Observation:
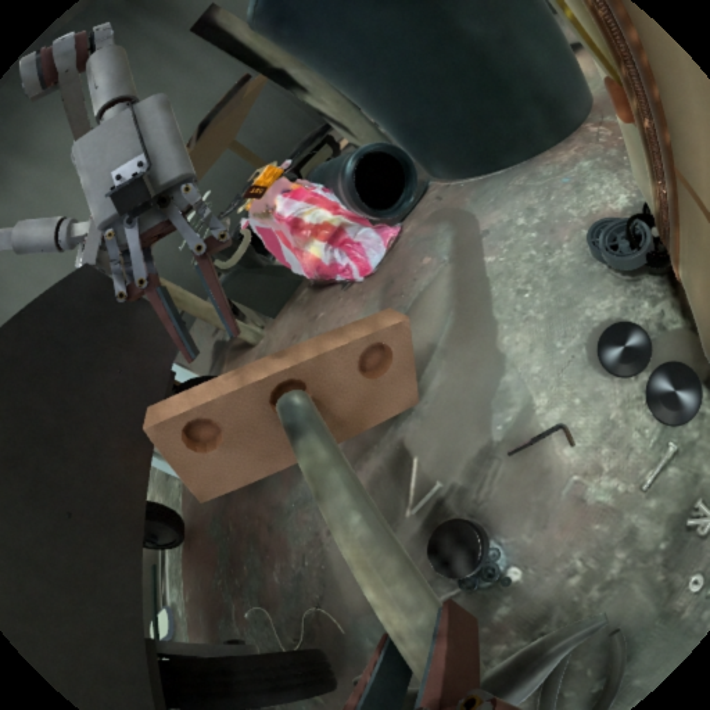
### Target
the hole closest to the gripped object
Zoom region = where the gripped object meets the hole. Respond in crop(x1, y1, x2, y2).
crop(210, 340, 370, 500)
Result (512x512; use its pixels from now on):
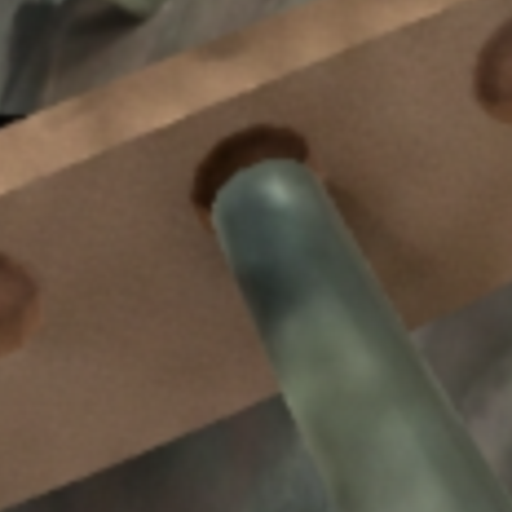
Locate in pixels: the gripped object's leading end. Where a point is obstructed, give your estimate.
(265, 200)
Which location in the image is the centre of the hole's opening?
(258, 187)
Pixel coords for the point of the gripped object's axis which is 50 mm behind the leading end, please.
(338, 361)
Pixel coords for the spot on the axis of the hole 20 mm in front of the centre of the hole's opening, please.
(282, 230)
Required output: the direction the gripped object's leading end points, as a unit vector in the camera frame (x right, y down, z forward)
[-0.43, -0.55, 0.72]
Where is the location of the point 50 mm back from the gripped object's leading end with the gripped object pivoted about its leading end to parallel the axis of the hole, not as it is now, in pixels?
(335, 328)
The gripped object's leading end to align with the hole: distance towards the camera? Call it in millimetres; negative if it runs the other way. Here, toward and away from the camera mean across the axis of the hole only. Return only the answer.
0.2
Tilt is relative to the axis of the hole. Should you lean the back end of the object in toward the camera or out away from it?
toward
